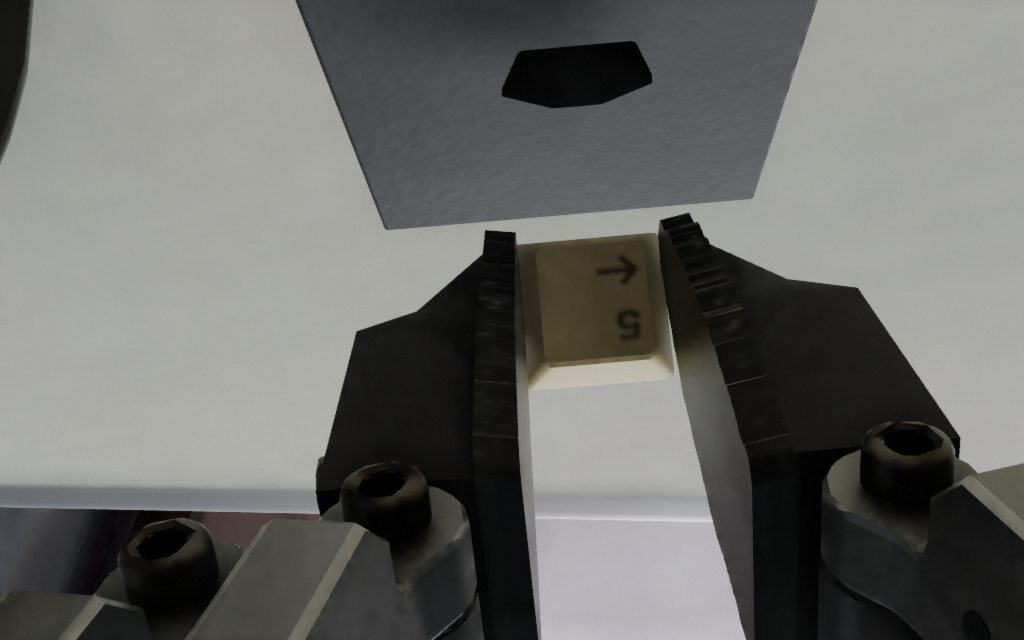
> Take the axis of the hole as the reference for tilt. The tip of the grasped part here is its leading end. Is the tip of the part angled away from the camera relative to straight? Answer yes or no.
no

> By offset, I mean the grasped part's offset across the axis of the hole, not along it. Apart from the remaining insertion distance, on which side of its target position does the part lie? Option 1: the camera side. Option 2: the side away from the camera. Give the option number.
1

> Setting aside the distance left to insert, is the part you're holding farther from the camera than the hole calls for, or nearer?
Nearer

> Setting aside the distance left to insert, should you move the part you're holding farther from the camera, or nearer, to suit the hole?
Farther

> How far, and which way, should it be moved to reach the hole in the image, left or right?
0.8 mm right
